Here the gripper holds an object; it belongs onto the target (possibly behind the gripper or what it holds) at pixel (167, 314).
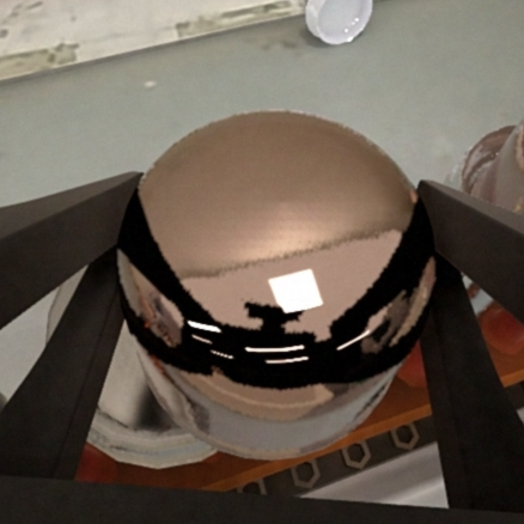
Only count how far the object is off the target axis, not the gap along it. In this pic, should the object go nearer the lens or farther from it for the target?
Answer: Farther

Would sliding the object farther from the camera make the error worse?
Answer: No

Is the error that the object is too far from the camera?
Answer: No

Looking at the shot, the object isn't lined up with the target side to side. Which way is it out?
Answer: Right
